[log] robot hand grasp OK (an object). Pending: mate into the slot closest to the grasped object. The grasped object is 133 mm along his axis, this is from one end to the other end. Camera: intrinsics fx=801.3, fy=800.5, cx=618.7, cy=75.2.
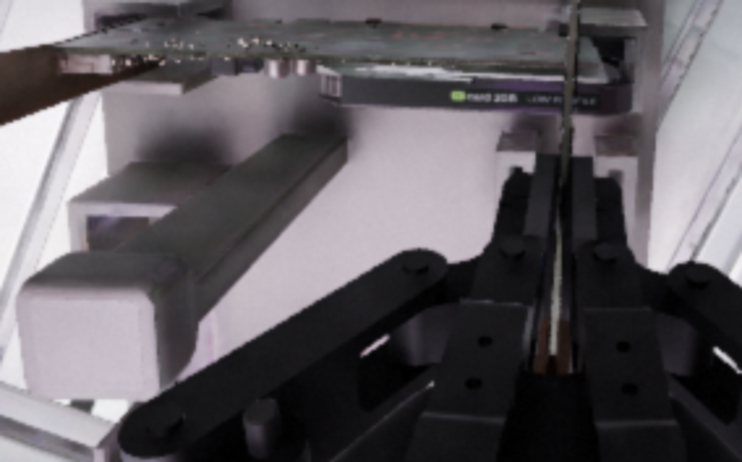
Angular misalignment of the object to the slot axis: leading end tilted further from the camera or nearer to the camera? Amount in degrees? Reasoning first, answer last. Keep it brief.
If it were straight, the object would be seen about 45° from end-on
It's seen about 34° from end-on
Its back end leans 45 - 34 = 11° nearer to the camera, so its leading end points further from the camera
=> further, 11°
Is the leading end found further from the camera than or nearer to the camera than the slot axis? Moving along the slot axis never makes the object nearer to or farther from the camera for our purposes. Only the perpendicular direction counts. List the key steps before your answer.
Leading end at (554, 309), slot at (552, 348)
Gap along the axis ≈ 23.6 mm
Pushed straight in, it lands at (551, 362)
Its miss has a component of 14.5 px nearer to the camera
Scale that way ≈ 2.4 px/mm
Offset = 14.5 / 2.4 = 6.0 mm
=> nearer
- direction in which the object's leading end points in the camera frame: [-0.09, 0.77, 0.63]
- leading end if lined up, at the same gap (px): (555, 295)
